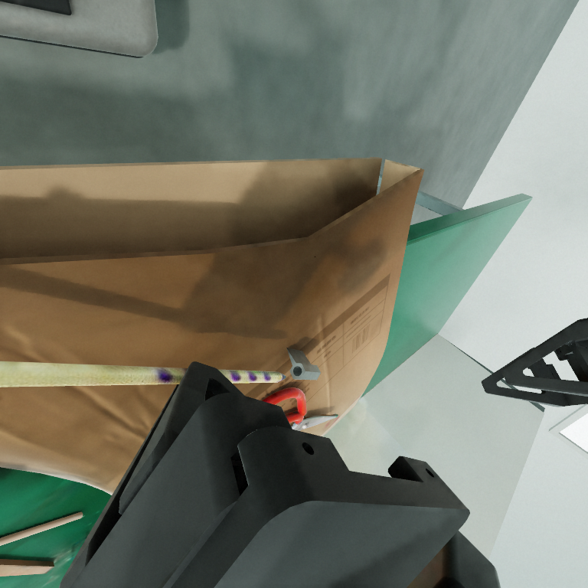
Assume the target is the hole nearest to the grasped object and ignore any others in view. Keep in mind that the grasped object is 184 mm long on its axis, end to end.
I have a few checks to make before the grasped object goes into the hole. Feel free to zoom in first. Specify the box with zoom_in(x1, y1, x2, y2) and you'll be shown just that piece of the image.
zoom_in(240, 330, 340, 430)
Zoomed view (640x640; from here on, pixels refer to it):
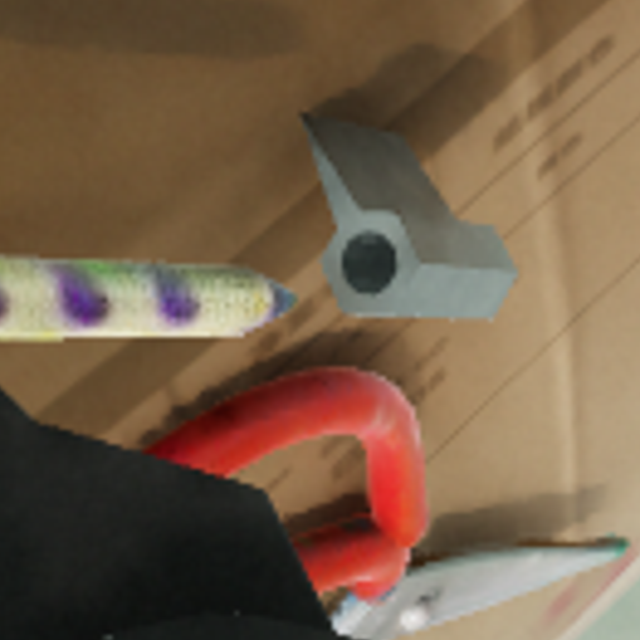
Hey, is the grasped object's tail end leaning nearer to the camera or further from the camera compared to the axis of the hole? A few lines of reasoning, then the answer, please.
If it were straight, the grasped object would be seen about 29° from end-on
It's seen about 32° from end-on
Its tail end leans 32 - 29 = 3° further from the camera, so its leading end points nearer to the camera
=> further
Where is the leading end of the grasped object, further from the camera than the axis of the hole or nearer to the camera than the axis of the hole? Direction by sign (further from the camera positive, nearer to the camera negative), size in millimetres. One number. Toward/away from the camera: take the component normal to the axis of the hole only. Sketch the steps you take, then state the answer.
Leading end at [291, 300], hole at [369, 262]
Gap along the axis ≈ 28.3 mm
Pushed straight in, it lands at [399, 305]
Its miss has a component of 33.0 px nearer to the camera
Scale that way ≈ 7.06 px/mm
Offset = 33.0 / 7.06 = 4.7 mm
=> -4.7
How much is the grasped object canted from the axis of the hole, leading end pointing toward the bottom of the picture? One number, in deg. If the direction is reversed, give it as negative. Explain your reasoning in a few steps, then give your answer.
Leading end at [291, 300]
30 mm back along its center line: [132, 298]
If it were straight, that would be at [146, 294]
The difference has a component of 5.9 px toward the bottom of the picture
At about 10.46 px/mm, that's 5.9 / 10.46 = 0.6 mm
Its tail end leans asin(0.6 / 30) = 1° that way, so its leading end points toward the top of the picture
=> -1
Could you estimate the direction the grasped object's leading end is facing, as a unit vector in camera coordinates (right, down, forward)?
[0.51, 0.24, 0.83]
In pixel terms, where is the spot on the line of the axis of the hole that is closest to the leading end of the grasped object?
[259, 253]
